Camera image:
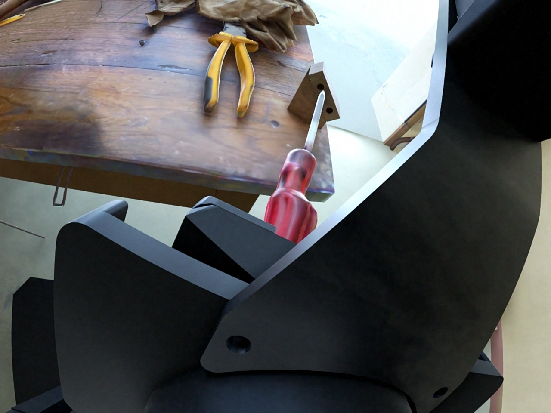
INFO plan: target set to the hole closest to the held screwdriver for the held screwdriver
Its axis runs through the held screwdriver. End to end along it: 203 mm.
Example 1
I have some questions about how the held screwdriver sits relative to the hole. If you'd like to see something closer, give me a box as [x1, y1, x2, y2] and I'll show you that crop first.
[260, 30, 360, 130]
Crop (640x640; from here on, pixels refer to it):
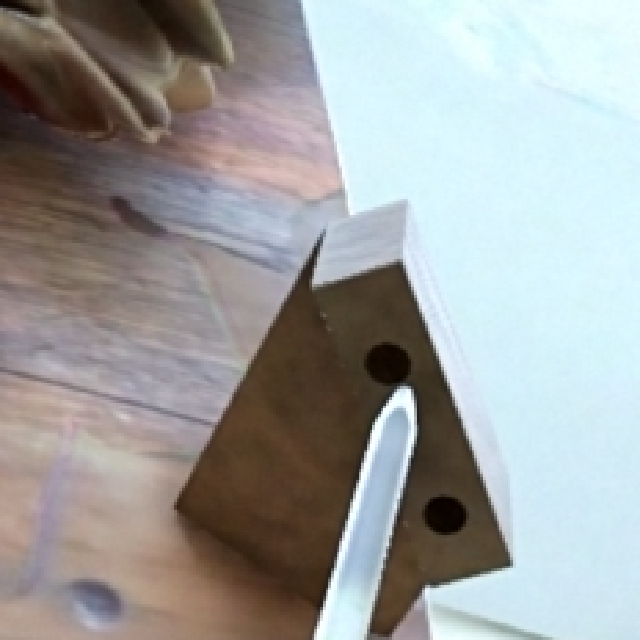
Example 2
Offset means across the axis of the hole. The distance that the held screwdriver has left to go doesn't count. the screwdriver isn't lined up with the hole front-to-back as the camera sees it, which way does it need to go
forward, toward the camera
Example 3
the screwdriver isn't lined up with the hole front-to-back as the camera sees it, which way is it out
back, away from the camera
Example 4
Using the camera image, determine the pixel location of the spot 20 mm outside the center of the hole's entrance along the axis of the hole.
[383, 411]
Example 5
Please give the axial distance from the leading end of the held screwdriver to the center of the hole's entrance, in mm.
4.7
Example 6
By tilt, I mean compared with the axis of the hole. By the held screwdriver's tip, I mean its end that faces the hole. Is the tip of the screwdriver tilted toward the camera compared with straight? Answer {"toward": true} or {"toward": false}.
{"toward": true}
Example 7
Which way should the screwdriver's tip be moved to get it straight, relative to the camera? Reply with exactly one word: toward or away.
away
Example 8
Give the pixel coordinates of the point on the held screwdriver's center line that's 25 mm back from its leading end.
[379, 476]
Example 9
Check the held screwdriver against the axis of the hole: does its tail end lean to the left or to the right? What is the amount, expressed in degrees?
6° left
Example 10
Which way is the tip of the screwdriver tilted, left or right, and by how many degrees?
Right, 6 degrees
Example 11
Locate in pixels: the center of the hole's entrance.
[388, 364]
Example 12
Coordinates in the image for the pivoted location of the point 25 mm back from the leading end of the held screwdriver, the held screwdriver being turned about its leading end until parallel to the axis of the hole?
[400, 457]
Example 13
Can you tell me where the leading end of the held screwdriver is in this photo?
[405, 393]
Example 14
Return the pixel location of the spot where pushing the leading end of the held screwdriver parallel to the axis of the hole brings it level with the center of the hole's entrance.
[405, 382]
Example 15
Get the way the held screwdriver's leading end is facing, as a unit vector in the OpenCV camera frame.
[0.27, -0.77, 0.59]
